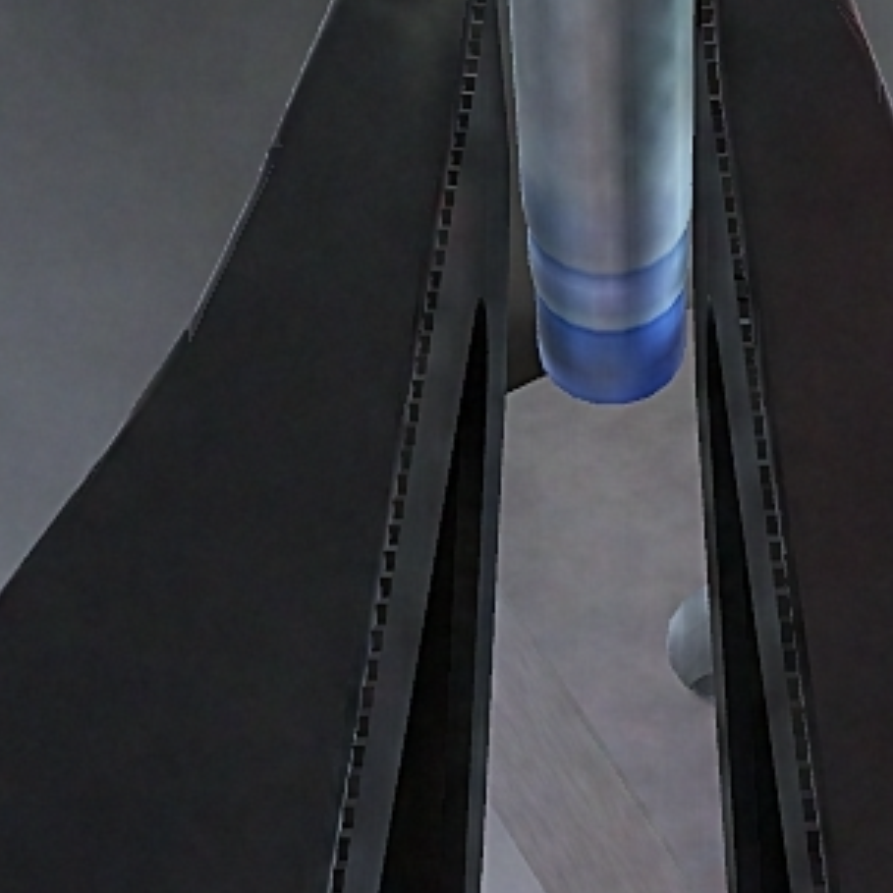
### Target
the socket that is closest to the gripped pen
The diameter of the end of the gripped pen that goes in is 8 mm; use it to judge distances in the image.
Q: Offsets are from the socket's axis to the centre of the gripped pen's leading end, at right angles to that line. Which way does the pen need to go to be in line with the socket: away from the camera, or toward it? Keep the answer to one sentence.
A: It needs to go away from the camera.
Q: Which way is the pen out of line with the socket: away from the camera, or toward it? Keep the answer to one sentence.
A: It is out of line toward the camera.
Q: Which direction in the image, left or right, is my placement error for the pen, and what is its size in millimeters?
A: Left, 7.2 mm
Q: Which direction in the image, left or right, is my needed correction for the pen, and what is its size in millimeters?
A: Right, 7.2 mm
